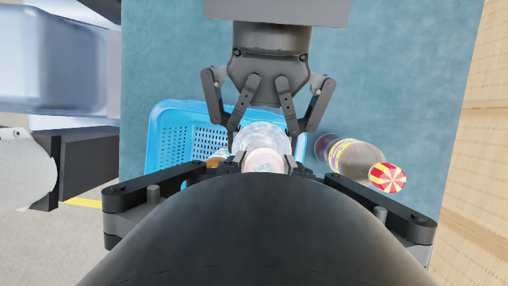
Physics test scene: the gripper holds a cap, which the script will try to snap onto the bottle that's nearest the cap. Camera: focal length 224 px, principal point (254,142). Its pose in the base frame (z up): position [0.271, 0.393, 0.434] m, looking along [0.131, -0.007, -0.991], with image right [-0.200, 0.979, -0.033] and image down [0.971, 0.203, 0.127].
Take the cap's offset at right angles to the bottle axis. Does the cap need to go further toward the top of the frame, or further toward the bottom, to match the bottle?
Further toward the top
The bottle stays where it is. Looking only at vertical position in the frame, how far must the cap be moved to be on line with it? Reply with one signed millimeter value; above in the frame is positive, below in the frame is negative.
+4.0 mm
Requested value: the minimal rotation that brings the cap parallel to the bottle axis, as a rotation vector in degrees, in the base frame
[-1, 1, 0]
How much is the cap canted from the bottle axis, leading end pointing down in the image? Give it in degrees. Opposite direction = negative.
1
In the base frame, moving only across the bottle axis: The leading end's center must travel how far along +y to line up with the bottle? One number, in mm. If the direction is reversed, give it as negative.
-3.0
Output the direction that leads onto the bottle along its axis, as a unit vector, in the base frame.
[0.00, 0.00, -1.00]
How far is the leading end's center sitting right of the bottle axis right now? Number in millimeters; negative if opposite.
2.2
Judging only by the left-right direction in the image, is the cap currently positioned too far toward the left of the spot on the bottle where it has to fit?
No
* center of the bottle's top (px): (261,160)
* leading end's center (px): (264,166)
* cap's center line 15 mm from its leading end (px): (264,171)
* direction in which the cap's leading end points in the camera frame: [0.05, -0.11, 0.99]
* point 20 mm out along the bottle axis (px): (261,166)
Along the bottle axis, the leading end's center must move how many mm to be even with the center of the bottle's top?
Unclear when looking along the axis: roughly 0 to 18 mm. A side view would settle it.
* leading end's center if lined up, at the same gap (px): (261,162)
